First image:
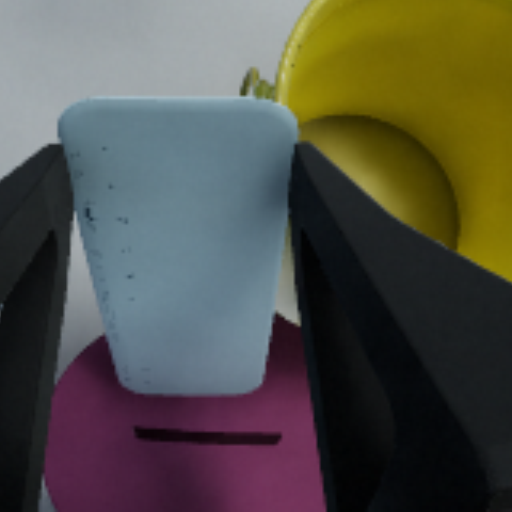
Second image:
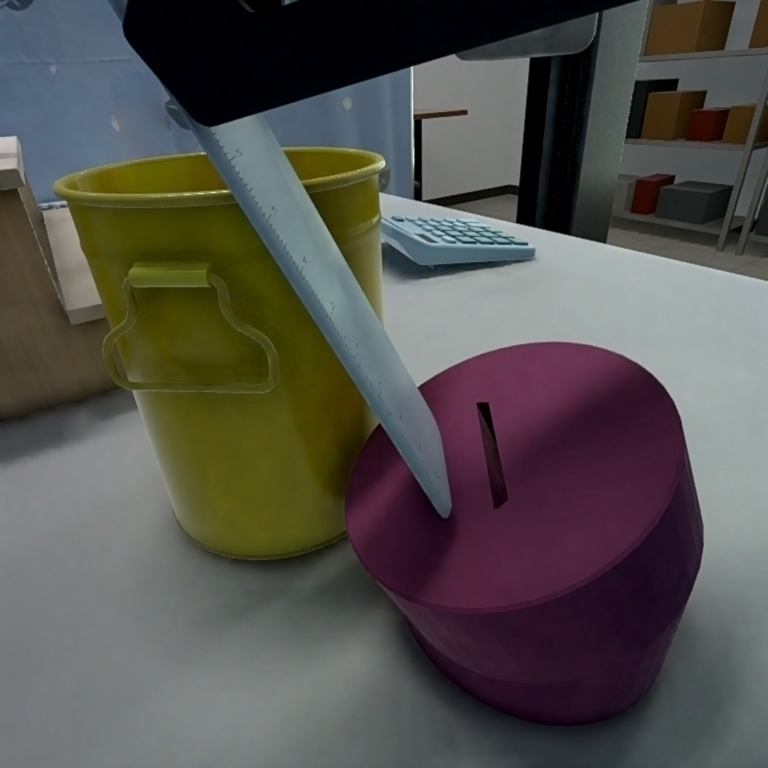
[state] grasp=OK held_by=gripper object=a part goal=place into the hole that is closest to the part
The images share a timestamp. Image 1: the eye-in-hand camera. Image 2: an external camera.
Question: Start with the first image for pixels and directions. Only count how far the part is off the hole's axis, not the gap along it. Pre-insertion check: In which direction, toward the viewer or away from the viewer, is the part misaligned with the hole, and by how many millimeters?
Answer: Away from the viewer, 13.6 mm
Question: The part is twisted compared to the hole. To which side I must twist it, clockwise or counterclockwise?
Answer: Clockwise
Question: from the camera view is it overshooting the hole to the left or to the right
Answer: to the left
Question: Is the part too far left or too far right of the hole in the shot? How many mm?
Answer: Left, 2.8 mm
